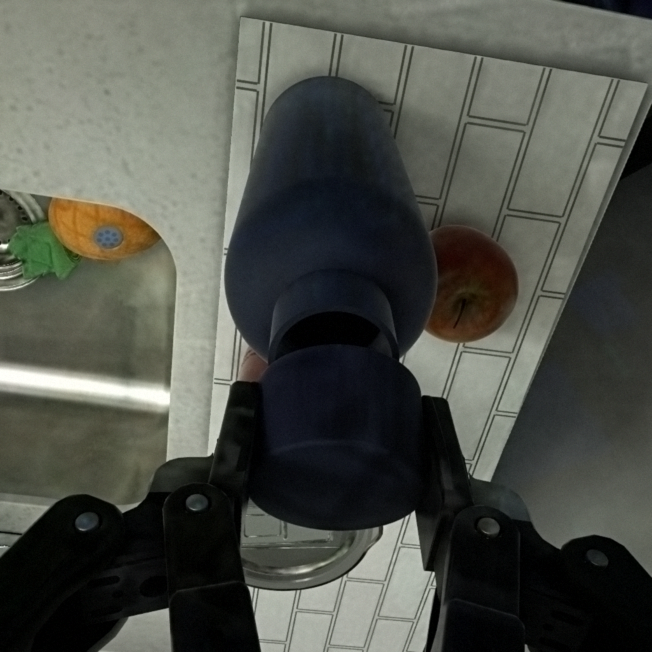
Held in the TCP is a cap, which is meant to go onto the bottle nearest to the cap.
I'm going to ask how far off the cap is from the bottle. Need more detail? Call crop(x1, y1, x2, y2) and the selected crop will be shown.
crop(130, 250, 460, 580)
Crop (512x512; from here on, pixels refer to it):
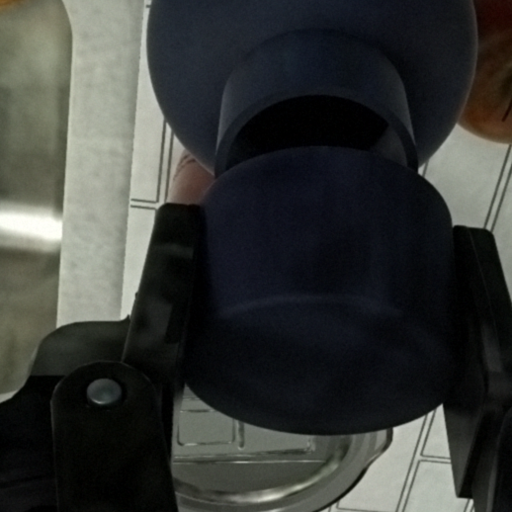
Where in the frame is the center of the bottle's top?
(316, 173)
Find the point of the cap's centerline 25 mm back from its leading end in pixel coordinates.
(319, 361)
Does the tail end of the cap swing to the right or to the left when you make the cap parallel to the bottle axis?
right
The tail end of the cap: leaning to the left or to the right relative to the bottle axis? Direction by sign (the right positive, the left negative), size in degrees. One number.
-3
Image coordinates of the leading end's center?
(323, 225)
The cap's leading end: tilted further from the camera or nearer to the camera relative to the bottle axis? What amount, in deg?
nearer, 16°
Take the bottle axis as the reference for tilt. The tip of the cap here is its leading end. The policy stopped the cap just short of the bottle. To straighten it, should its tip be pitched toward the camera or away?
Its tip should be pitched away from the camera.
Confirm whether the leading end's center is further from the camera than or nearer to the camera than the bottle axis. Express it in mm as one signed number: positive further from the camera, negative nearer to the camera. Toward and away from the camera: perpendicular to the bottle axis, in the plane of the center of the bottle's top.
0
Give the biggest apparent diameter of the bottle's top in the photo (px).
204 px
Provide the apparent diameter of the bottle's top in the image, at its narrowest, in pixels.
167 px
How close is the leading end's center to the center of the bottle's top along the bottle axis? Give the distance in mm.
15 mm
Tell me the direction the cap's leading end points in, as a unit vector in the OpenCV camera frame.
[0.04, -0.74, 0.67]
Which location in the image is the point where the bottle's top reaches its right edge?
(419, 168)
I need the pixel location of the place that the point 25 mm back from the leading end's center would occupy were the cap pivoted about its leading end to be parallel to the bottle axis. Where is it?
(328, 332)
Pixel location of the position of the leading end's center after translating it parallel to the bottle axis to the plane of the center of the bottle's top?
(321, 175)
